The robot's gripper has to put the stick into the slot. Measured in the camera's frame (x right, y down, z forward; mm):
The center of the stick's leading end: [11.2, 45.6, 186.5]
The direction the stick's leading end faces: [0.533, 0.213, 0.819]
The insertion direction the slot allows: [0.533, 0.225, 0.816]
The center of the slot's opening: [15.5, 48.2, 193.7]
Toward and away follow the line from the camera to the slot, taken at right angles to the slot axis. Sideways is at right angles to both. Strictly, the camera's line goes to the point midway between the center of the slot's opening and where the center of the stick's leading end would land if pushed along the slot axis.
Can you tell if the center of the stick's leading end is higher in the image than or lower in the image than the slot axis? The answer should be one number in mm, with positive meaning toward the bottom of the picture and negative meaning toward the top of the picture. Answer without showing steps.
-0.5

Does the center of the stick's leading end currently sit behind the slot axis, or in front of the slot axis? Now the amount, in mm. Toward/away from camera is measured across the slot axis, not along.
0.4 mm in front

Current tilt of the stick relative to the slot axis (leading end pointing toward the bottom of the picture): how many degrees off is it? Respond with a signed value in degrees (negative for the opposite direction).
-1
